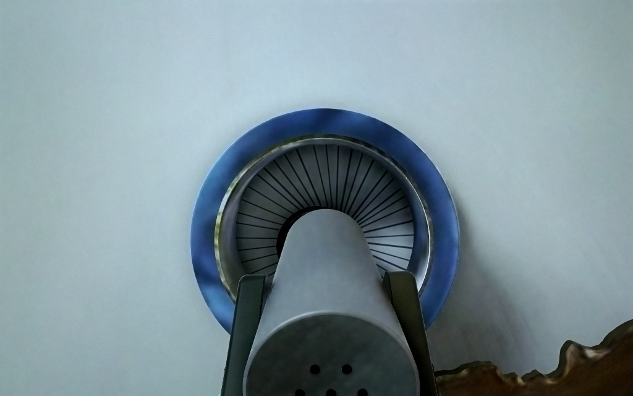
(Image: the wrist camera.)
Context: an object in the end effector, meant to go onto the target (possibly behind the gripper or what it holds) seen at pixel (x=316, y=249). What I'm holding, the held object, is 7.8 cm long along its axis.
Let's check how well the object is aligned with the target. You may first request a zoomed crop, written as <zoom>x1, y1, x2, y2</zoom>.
<zoom>180, 126, 450, 396</zoom>
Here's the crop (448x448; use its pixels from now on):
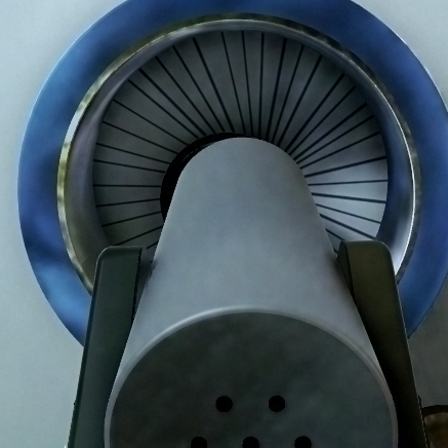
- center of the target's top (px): (226, 205)
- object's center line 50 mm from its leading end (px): (245, 311)
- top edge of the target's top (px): (226, 142)
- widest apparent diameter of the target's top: 126 px
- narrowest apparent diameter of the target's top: 123 px
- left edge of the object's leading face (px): (173, 203)
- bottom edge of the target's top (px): (226, 267)
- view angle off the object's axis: 18.7°
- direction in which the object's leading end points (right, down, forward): [0.01, -0.19, 0.98]
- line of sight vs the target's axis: 11.4°
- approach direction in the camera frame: [0.03, -0.06, 1.00]
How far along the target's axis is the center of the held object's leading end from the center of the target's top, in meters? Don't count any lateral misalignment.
Unclear when looking along the axis: probably 0.0000 to 0.0130 m. A side view would help.
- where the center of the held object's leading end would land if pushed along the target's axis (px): (241, 201)
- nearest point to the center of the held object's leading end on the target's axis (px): (226, 208)
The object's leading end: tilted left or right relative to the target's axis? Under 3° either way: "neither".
neither
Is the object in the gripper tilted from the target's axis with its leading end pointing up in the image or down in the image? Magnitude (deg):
up, 7.6°
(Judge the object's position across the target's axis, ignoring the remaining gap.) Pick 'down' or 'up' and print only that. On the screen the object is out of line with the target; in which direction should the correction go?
down
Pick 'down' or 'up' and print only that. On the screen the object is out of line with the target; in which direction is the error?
up
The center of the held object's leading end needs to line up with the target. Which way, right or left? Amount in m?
left, 0.0036 m
